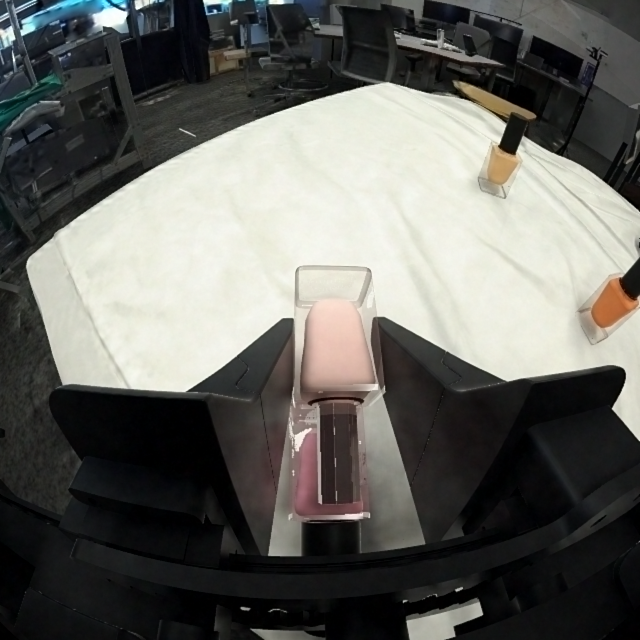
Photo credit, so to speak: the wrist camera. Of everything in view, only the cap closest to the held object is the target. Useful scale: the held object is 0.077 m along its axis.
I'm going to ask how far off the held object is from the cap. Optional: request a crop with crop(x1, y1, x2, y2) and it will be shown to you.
crop(220, 360, 410, 550)
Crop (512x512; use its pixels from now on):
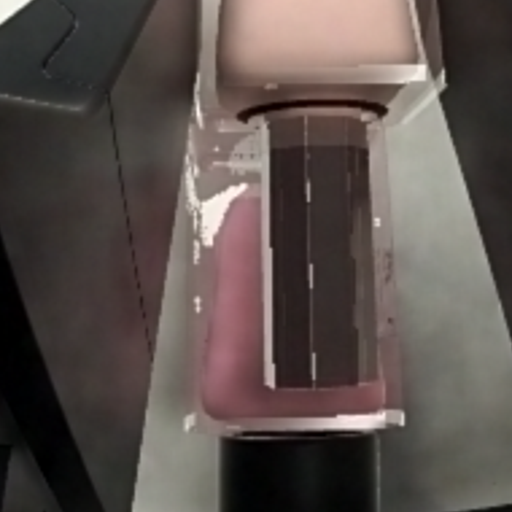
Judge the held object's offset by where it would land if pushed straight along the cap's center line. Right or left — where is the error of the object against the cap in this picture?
Right
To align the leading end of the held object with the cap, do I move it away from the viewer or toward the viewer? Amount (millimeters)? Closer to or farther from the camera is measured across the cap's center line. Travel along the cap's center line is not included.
Can't tell exactly from this view: probably between 19.0 mm toward and 4.0 mm away. I'd look again from closer, or from another side.
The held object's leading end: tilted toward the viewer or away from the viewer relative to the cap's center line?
away
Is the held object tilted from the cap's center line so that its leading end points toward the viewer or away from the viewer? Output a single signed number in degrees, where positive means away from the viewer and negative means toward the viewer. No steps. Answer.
7
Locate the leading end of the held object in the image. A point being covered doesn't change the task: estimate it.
(321, 383)
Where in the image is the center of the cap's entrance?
(297, 433)
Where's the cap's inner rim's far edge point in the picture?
(298, 430)
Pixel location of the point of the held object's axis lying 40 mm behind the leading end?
(310, 51)
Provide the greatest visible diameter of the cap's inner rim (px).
135 px
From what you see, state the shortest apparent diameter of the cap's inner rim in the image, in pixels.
7 px
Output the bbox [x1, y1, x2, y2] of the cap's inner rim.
[230, 430, 365, 437]
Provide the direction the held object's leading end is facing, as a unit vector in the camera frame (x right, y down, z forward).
[0.02, 0.90, -0.44]
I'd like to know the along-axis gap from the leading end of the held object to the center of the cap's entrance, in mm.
5.6 mm
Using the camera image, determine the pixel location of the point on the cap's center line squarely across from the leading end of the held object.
(296, 383)
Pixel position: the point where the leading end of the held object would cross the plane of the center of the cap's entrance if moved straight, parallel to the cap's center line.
(322, 430)
